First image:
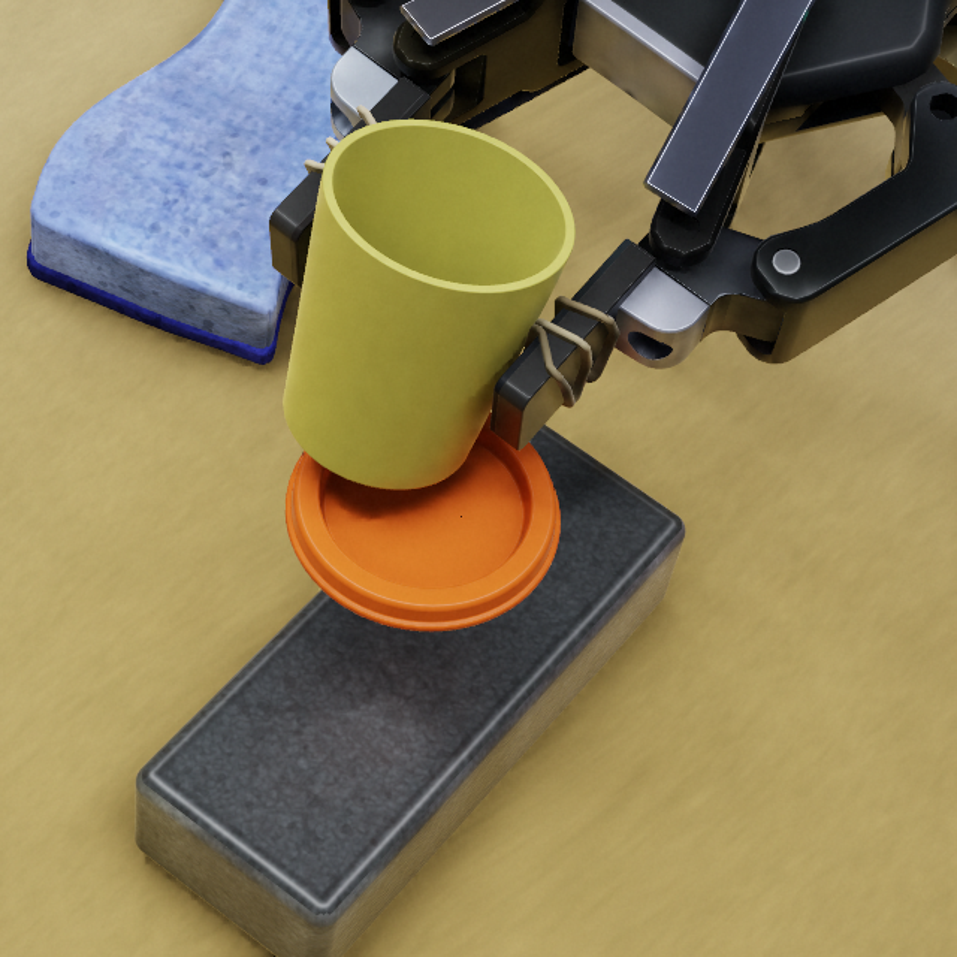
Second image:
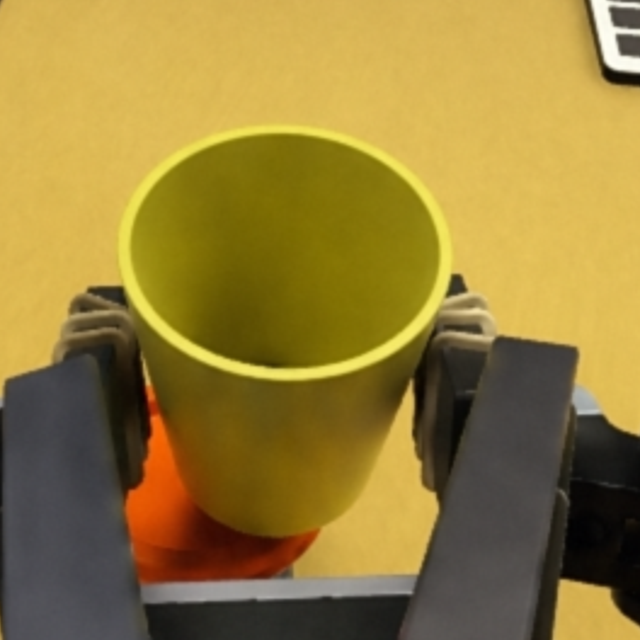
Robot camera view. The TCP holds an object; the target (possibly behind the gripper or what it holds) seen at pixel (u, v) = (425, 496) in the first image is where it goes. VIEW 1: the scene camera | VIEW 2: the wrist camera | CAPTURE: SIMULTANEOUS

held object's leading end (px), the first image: x=377, y=421
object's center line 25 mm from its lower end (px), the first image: x=409, y=323
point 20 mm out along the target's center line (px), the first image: x=436, y=434
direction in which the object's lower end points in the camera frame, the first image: [-0.26, 0.68, 0.68]
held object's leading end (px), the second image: x=274, y=448
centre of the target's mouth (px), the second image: x=194, y=466
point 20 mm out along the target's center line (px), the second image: x=192, y=386
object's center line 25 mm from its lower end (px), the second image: x=278, y=367
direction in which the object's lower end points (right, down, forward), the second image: [-0.04, 0.49, 0.87]
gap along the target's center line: 8 mm
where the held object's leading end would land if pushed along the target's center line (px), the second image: x=272, y=478
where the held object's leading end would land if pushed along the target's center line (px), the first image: x=373, y=445

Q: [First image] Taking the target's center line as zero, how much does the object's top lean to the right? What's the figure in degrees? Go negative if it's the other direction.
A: 8

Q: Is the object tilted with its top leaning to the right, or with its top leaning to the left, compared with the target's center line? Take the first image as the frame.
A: right

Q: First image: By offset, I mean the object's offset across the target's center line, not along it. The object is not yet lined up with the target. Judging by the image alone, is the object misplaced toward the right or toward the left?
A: Toward the left

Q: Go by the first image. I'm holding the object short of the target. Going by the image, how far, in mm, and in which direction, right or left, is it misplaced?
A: 11 mm, left

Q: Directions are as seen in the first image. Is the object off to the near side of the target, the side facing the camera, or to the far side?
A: far

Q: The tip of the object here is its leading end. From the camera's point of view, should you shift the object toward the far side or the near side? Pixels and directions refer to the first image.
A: The near side

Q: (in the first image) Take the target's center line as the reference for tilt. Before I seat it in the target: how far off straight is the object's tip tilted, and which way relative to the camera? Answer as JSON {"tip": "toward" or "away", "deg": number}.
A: {"tip": "toward", "deg": 11}

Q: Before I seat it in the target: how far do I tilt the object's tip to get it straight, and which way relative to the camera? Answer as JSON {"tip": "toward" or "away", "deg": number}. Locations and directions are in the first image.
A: {"tip": "away", "deg": 11}

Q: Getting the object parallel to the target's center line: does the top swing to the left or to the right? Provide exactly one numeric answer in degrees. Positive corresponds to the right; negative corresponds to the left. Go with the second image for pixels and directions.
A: 1

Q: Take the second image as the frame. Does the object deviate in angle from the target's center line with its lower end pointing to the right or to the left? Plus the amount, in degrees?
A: 1° right
